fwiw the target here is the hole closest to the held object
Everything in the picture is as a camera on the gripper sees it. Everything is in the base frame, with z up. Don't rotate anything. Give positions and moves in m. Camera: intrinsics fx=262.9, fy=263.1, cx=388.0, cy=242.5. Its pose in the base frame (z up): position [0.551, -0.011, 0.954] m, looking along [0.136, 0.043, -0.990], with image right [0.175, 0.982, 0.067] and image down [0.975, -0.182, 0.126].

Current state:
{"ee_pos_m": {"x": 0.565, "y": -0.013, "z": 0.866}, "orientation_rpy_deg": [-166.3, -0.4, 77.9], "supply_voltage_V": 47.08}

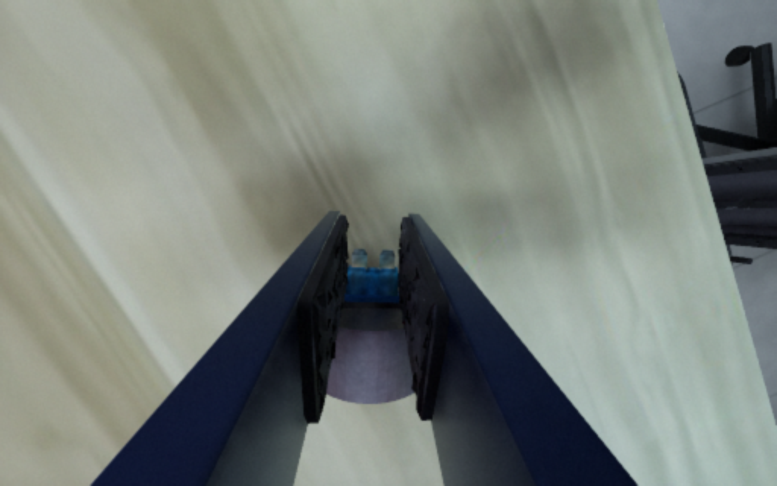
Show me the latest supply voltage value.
47.08 V
